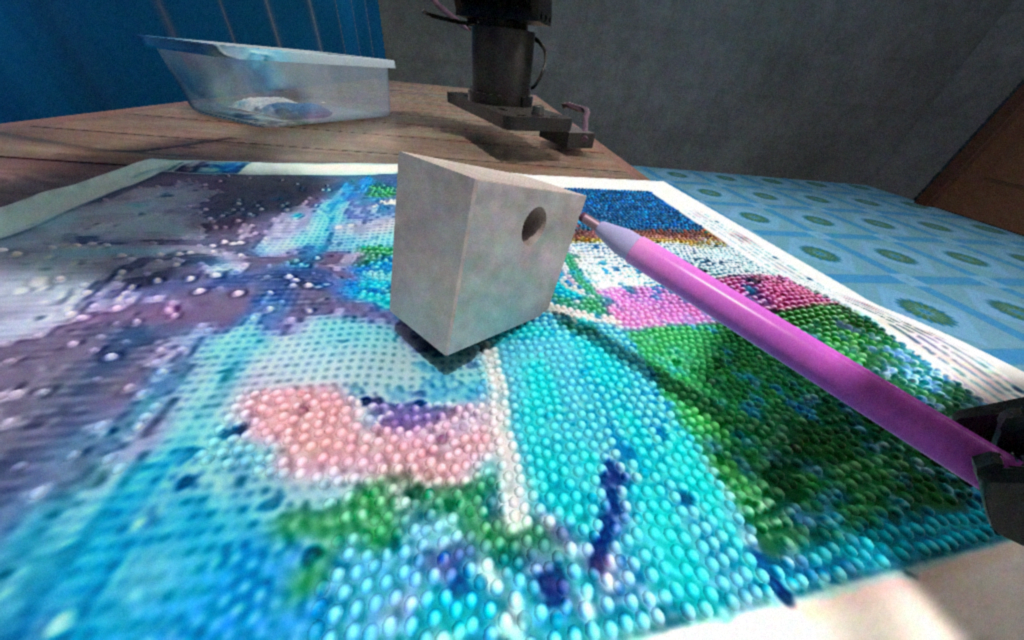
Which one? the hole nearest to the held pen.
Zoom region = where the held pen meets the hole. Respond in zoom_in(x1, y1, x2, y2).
zoom_in(460, 80, 730, 350)
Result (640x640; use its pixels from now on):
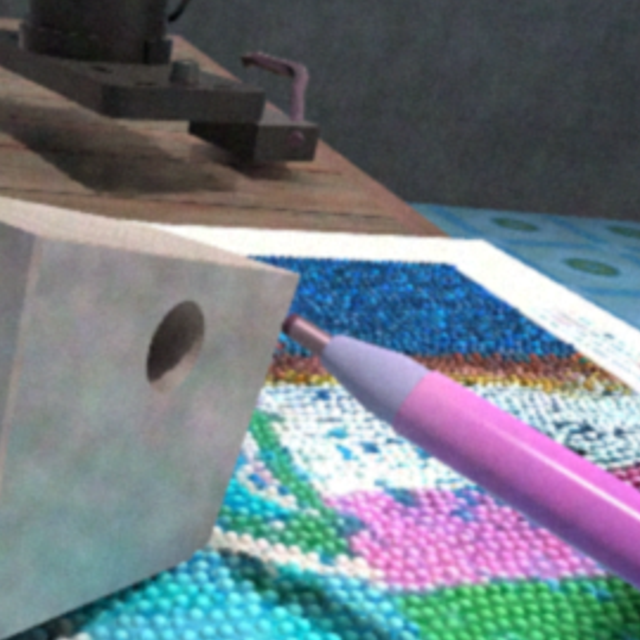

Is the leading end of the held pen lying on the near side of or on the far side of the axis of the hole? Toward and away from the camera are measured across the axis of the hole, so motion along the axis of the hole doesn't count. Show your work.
Leading end at x=287, y=322, hole at x=176, y=348
Gap along the axis ≈ 7.1 mm
Pushed straight in, it lands at x=234, y=303
Its miss has a component of 38.4 px to the far side
Scale that way ≈ 4.48 px/mm
Offset = 38.4 / 4.48 = 8.6 mm
So: far side

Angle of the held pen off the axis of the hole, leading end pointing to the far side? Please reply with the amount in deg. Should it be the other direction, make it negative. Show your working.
If it were straight, the held pen would be seen about 65° from end-on
It's seen about 69° from end-on
Its tail end leans 69 - 65 = 4° to the far side, so its leading end points to the near side
So: -4

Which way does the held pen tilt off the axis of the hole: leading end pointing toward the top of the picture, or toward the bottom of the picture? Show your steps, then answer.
Leading end at x=287, y=322
30 mm back along its center line: x=531, y=474
If it were straight, that would be at x=565, y=423
The difference has a component of 59.7 px toward the bottom of the picture
At about 11.38 px/mm, that's 59.7 / 11.38 = 5.2 mm
Its tail end leans asin(5.2 / 30) = 10° that way, so its leading end points toward the top of the picture
So: up
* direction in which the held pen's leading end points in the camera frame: [-0.72, -0.61, 0.34]
